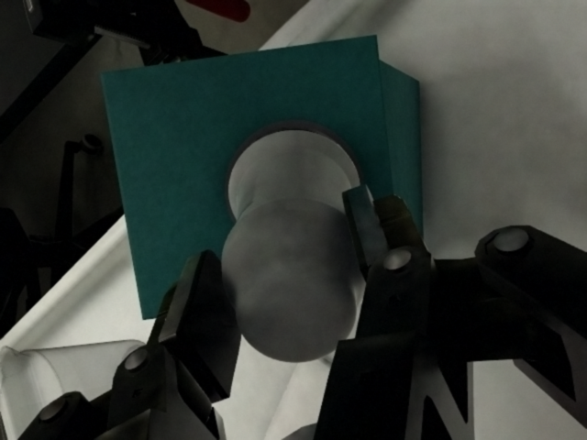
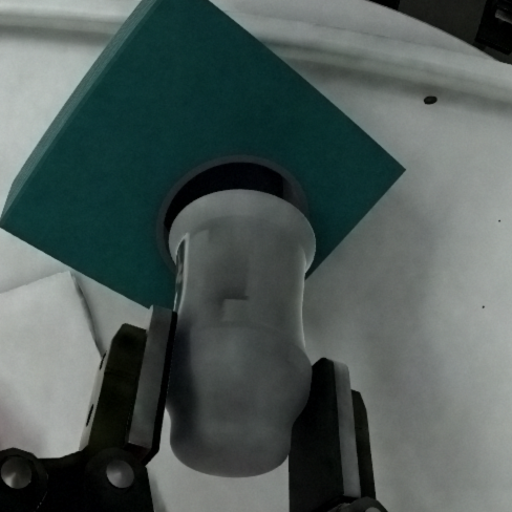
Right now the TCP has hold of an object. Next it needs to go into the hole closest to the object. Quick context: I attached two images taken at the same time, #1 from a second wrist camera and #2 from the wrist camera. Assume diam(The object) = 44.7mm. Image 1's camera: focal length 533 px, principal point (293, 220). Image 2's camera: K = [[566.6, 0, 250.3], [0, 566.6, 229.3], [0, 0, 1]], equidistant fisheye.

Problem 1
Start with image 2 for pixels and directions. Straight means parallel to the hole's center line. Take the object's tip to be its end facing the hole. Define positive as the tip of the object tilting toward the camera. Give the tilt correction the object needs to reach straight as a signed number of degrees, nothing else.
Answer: -9
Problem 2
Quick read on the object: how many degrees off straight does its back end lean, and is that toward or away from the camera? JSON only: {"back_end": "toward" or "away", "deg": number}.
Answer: {"back_end": "away", "deg": 9}
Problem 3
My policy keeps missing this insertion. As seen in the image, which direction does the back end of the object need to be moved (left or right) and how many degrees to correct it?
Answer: Right, 19 degrees
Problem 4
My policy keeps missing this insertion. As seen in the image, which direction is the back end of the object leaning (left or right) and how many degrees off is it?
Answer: Left, 19 degrees
